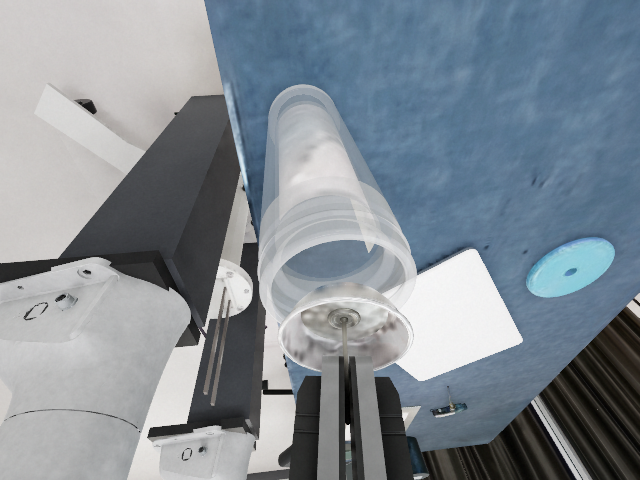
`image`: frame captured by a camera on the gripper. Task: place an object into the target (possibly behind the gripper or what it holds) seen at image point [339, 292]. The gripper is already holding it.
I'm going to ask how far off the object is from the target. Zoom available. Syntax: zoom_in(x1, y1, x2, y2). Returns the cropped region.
zoom_in(200, 160, 500, 460)
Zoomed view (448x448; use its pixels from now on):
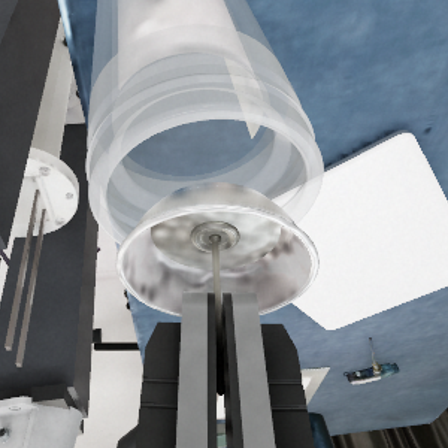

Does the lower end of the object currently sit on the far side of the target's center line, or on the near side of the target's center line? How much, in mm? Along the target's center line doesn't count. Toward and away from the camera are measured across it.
far side, 4 mm

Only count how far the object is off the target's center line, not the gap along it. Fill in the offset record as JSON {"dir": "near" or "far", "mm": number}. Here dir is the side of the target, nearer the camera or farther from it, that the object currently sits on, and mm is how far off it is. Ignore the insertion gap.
{"dir": "far", "mm": 4}

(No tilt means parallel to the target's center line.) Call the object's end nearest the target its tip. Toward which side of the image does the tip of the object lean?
Right

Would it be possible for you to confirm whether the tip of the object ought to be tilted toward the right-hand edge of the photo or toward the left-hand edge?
It ought to be tilted toward the left-hand edge.

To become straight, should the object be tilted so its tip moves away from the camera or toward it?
It should be tilted so its tip moves toward the camera.

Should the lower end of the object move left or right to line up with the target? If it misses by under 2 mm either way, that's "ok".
ok
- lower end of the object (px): (214, 221)
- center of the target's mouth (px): (208, 198)
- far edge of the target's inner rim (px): (218, 254)
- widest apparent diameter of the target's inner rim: 205 px
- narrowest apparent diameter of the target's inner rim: 133 px
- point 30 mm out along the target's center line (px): (227, 307)
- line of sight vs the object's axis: 52 degrees
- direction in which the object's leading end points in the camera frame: [0.03, -0.64, 0.77]
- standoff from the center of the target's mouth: 5 mm
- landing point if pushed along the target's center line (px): (211, 206)
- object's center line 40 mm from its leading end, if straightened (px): (245, 389)
